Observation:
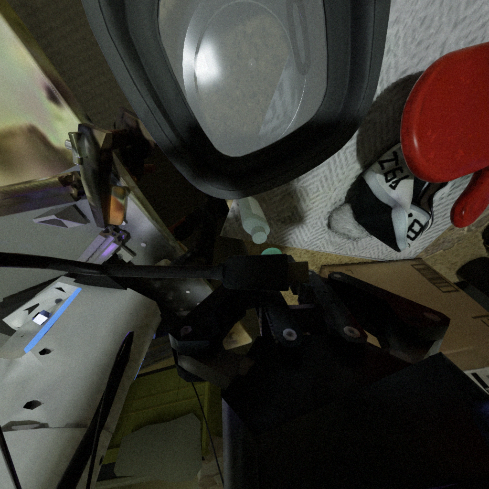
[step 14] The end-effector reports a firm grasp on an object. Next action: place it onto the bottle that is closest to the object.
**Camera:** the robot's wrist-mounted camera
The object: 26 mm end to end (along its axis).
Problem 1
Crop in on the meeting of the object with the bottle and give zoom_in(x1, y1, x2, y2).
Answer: zoom_in(230, 210, 330, 310)
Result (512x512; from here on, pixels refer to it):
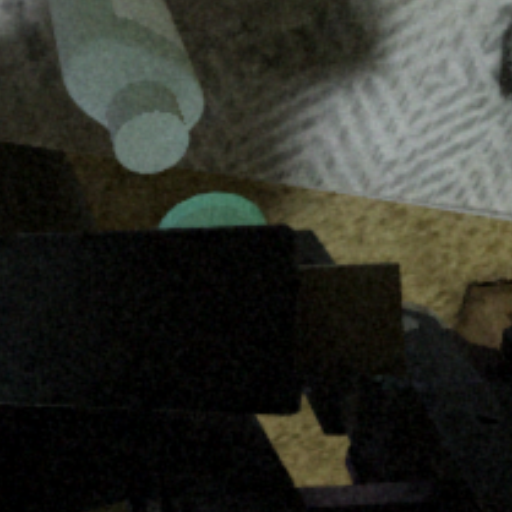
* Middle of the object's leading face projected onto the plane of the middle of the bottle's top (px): (178, 142)
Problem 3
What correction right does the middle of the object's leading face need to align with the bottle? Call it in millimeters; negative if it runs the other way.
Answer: -5.9
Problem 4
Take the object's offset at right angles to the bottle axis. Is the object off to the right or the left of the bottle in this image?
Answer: The right
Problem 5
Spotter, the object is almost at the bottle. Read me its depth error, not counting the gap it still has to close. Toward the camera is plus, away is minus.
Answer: -2.2 mm
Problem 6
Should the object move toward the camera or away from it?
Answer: toward
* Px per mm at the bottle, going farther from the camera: 3.4
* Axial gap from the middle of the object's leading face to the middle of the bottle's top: 32.3 mm
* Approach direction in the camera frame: [-0.11, -0.61, 0.79]
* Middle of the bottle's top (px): (151, 143)
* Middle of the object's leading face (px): (210, 234)
